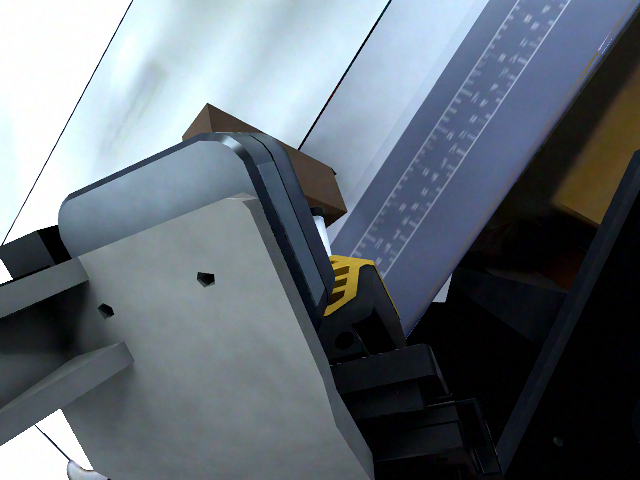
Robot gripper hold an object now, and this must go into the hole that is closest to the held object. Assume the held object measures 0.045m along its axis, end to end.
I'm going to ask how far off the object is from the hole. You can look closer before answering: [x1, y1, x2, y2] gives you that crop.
[280, 180, 380, 280]
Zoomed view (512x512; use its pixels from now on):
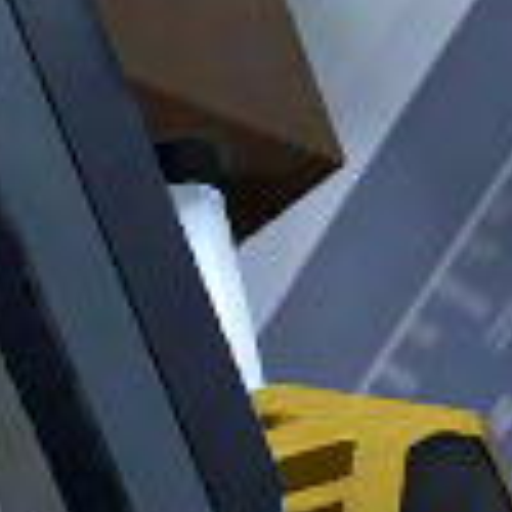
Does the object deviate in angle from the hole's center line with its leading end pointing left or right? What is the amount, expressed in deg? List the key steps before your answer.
Leading end at [183, 205]
10 mm back along its center line: [197, 287]
If it were straight, that would be at [208, 285]
The difference has a component of 11.0 px left
At about 9.98 px/mm, that's 11.0 / 9.98 = 1.1 mm
Its tail end leans asin(1.1 / 10) = 6° that way, so its leading end points right
So: 6° right
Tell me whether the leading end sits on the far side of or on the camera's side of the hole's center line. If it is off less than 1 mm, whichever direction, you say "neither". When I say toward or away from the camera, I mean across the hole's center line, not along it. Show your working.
Leading end at [183, 205], hole at [170, 170]
Gap along the axis ≈ 1.6 mm
Pushed straight in, it lands at [179, 192]
Its miss has a component of 23.8 px away from the camera
Scale that way ≈ 5.34 px/mm
Offset = 23.8 / 5.34 = 4.5 mm
So: Far side
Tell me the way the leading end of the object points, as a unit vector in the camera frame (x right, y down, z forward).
[-0.15, -0.86, 0.49]
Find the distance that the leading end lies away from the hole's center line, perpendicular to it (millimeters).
4.5
